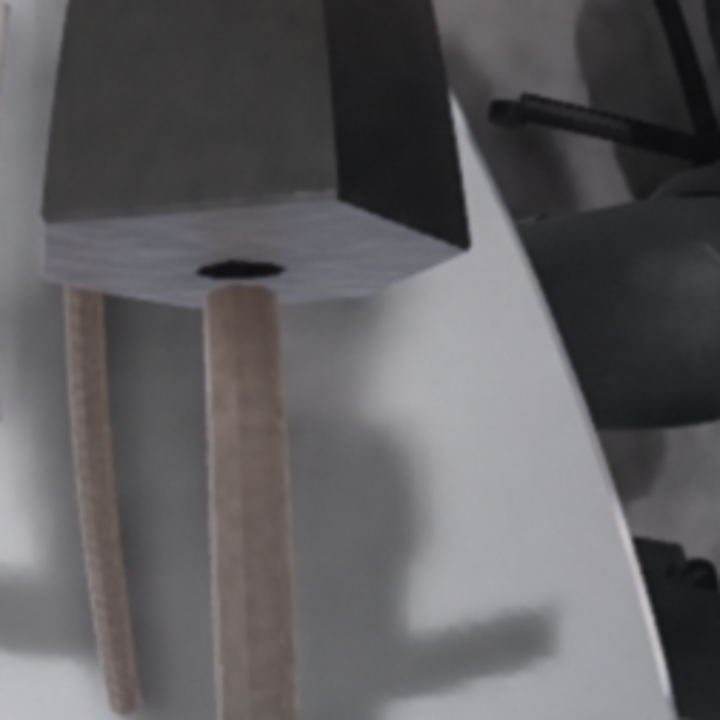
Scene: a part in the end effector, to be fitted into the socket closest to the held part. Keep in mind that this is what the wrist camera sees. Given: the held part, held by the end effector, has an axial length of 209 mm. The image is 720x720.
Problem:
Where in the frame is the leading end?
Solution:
(239, 295)
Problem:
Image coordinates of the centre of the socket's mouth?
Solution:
(241, 271)
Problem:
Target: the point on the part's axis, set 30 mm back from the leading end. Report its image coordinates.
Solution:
(252, 613)
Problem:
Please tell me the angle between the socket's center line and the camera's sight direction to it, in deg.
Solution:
77°
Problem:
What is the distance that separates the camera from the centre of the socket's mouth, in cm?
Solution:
6.2 cm
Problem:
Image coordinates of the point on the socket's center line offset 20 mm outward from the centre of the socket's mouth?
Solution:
(245, 481)
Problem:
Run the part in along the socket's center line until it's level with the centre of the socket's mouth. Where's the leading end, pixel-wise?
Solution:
(239, 272)
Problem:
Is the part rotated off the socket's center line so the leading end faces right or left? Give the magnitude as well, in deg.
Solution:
Left, 1°
